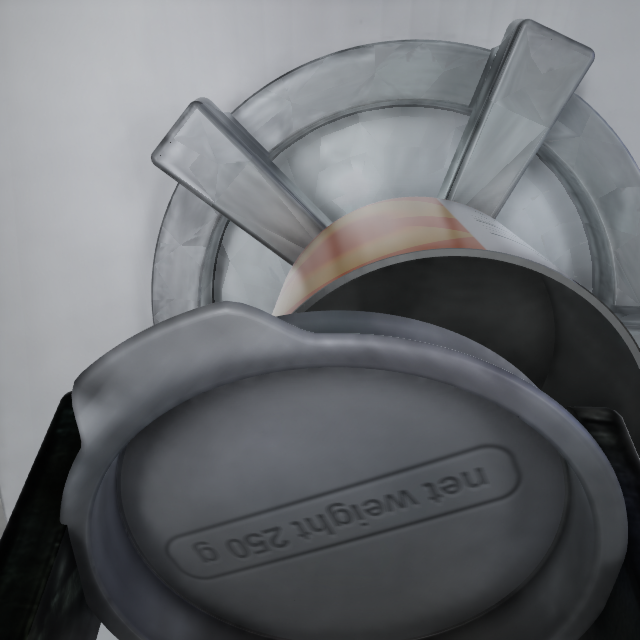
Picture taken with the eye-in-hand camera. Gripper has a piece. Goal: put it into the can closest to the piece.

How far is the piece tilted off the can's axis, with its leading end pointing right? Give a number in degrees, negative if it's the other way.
1

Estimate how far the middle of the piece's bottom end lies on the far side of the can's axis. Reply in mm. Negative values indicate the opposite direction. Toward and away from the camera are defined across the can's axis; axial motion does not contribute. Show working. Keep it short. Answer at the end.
Leading end at (339, 508), can at (443, 453)
Gap along the axis ≈ 15.8 mm
Pushed straight in, it lands at (341, 448)
Its miss has a component of 15.8 px to the near side
Scale that way ≈ 5.73 px/mm
Offset = 15.8 / 5.73 = 2.8 mm
Final answer: -2.8

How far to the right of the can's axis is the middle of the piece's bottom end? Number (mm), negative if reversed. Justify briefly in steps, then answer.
Leading end at (339, 508), can at (443, 453)
Gap along the axis ≈ 15.8 mm
Pushed straight in, it lands at (341, 448)
Its miss has a component of 100.7 px left
Scale that way ≈ 6.5 px/mm
Offset = 100.7 / 6.5 = 15.5 mm
Final answer: -15.5

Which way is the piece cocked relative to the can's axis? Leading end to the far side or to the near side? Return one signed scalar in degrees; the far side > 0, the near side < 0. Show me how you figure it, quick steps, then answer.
Leading end at (339, 508)
10 mm back along its center line: (338, 574)
If it were straight, that would be at (338, 560)
The difference has a component of 15.7 px to the far side
At about 7.11 px/mm, that's 15.7 / 7.11 = 2.2 mm
Its rear end leans asin(2.2 / 10) = 13° that way, so its leading end points to the near side
Final answer: -13
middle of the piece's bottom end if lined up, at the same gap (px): (460, 515)
